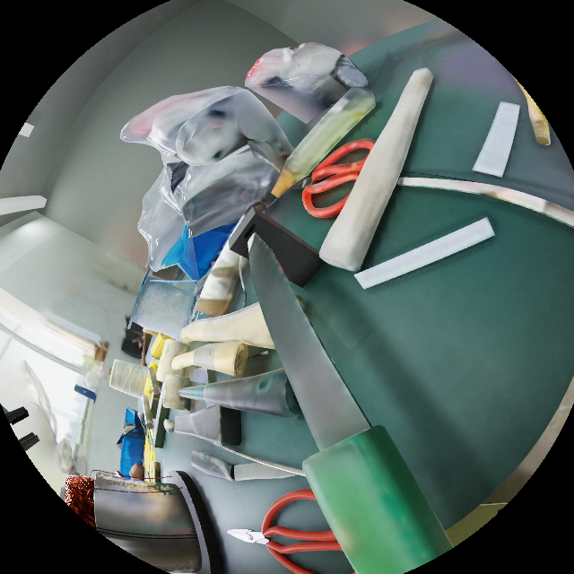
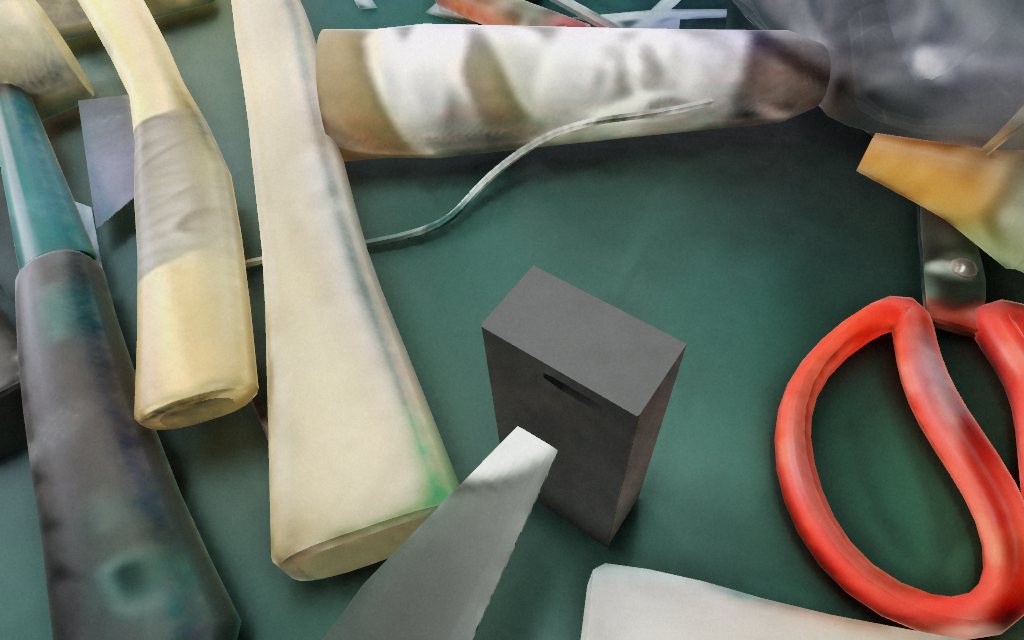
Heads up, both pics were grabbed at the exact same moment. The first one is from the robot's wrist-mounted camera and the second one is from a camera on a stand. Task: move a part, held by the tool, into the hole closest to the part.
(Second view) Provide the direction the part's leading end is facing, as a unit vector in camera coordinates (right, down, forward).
[0.53, -0.74, 0.42]
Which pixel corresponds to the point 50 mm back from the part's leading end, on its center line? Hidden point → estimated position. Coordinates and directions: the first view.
(273, 280)
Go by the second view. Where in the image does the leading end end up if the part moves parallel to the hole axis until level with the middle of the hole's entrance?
(571, 392)
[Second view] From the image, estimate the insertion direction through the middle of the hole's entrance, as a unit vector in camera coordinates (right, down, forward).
[0.58, -0.68, 0.45]
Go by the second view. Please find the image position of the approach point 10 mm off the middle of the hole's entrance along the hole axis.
(540, 435)
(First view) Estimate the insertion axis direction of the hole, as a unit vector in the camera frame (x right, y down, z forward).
[-0.25, -0.61, 0.75]
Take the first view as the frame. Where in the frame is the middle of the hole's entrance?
(250, 231)
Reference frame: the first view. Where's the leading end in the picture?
(251, 237)
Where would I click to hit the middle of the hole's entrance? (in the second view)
(571, 392)
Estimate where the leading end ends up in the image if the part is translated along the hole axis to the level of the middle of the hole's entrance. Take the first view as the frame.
(250, 231)
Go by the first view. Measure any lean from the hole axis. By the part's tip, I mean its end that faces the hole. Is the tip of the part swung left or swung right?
It's swung left.
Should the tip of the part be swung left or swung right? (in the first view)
It should be swung right.
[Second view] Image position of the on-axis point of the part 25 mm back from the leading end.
(454, 571)
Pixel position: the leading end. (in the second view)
(537, 438)
